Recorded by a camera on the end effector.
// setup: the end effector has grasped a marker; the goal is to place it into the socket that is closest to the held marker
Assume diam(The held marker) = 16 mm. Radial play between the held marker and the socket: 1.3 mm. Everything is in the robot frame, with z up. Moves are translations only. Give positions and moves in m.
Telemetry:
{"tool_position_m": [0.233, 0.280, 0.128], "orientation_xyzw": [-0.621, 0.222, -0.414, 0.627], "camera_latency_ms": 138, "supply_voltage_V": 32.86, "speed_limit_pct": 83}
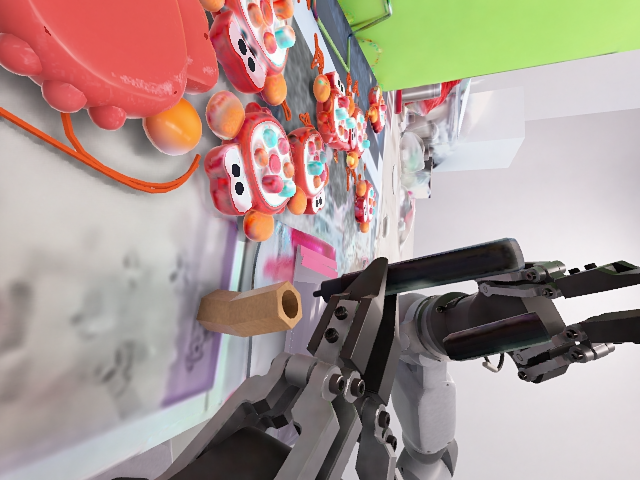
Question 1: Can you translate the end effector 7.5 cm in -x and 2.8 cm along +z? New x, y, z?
[0.158, 0.280, 0.156]
